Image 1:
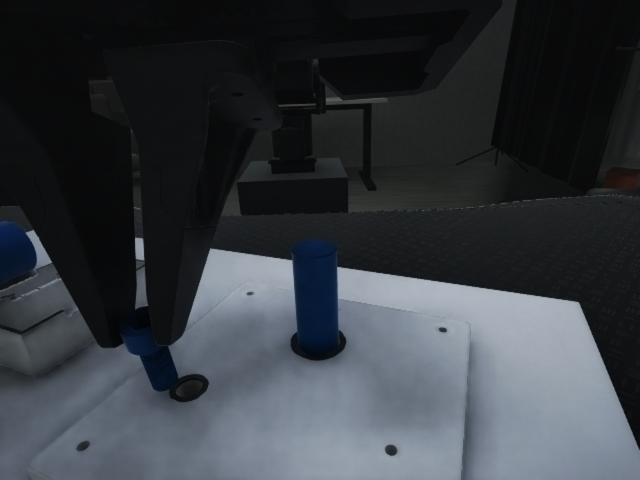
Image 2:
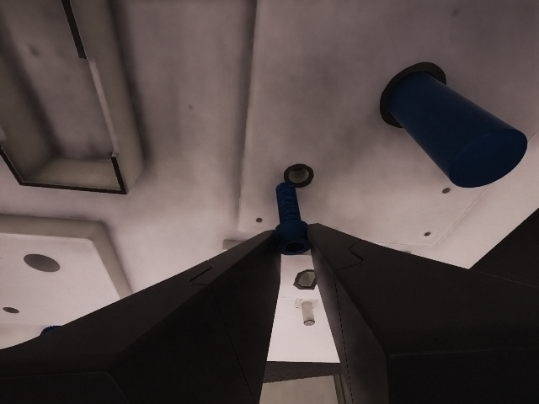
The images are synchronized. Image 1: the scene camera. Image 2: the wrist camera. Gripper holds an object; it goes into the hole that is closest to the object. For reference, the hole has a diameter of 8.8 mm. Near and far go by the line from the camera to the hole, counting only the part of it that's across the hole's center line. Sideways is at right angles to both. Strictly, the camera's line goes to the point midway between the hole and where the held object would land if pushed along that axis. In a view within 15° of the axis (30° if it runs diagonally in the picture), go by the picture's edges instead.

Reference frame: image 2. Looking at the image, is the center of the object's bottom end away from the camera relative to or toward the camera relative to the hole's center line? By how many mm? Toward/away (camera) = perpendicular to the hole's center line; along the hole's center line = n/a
Away, 2.2 mm

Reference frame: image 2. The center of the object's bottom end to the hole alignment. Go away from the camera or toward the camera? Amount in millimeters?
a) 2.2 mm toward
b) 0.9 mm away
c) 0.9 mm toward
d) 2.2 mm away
a

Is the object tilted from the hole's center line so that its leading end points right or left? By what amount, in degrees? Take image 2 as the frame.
Left, 2 degrees

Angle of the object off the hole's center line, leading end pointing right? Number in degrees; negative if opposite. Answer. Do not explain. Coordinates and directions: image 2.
-2

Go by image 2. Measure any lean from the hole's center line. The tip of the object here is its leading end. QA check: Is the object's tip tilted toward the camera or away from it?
The tip is tilted 11° toward the camera.
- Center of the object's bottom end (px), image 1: (165, 381)
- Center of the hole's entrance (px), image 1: (189, 387)
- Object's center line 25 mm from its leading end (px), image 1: (145, 327)
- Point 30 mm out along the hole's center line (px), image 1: (172, 311)
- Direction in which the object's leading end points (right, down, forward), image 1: [0.02, 0.84, 0.54]
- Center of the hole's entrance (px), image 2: (298, 176)
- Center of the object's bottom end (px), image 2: (285, 188)
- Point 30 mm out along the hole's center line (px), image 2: (308, 228)
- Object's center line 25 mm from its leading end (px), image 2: (293, 240)
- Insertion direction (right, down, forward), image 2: [-0.02, -0.67, 0.74]
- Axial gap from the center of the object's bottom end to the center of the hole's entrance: 4.3 mm
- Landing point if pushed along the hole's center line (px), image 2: (284, 182)
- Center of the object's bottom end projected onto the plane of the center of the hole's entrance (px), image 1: (168, 391)

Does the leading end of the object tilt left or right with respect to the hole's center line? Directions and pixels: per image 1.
Right

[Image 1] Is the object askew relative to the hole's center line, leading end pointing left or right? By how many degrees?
Right, 4 degrees
